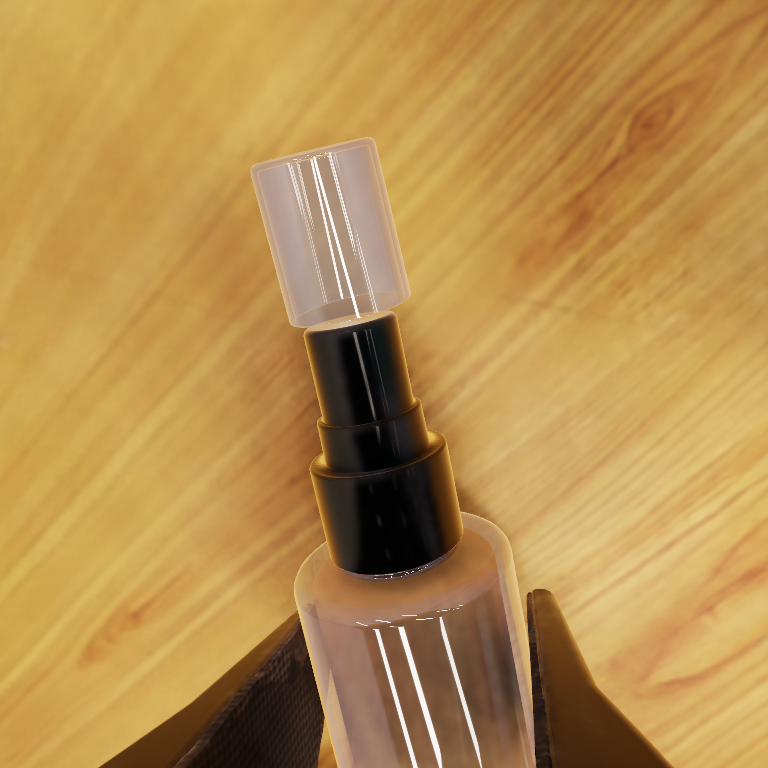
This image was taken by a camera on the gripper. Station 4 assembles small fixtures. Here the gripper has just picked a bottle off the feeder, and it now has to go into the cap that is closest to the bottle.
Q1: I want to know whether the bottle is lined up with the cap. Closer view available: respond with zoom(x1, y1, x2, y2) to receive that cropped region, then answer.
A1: zoom(70, 140, 520, 590)
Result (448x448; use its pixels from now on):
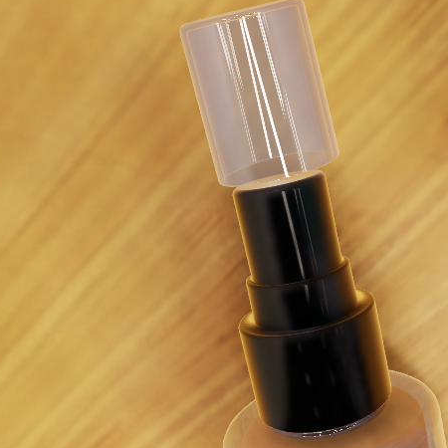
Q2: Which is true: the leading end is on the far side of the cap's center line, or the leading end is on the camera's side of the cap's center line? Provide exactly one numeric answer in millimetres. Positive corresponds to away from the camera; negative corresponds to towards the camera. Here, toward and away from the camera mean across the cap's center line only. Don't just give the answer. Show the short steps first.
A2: Leading end at (277, 179), cap at (279, 167)
Gap along the axis ≈ 1.4 mm
Pushed straight in, it lands at (275, 170)
Its miss has a component of 2.4 px towards the camera
Scale that way ≈ 1.25 px/mm
Offset = 2.4 / 1.25 = 1.9 mm
=> -1.9
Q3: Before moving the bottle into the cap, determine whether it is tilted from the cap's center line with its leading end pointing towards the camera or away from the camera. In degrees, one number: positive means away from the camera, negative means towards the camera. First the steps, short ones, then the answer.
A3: Leading end at (277, 179)
30 mm back along its center line: (316, 357)
If it were straight, that would be at (320, 350)
The difference has a component of 6.8 px towards the camera
At about 2.68 px/mm, that's 6.8 / 2.68 = 2.5 mm
Its rear end leans asin(2.5 / 30) = 5° that way, so its leading end points away from the camera
=> 5
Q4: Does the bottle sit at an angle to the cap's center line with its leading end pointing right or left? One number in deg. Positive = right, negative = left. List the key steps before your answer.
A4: Leading end at (277, 179)
30 mm back along its center line: (316, 357)
If it were straight, that would be at (320, 350)
The difference has a component of 6.0 px left
At about 6.02 px/mm, that's 6.0 / 6.02 = 1.0 mm
Its rear end leans asin(1.0 / 30) = 2° that way, so its leading end points right
=> 2
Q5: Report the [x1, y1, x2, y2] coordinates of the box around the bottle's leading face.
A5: [231, 168, 324, 191]
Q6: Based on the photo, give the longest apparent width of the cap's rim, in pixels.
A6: 112 px
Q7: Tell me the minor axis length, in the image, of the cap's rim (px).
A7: 22 px
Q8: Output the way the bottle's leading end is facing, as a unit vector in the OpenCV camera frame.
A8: [-0.20, -0.96, -0.22]
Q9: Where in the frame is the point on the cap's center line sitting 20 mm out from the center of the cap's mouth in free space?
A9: (307, 283)
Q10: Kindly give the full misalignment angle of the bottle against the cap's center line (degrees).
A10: 5°
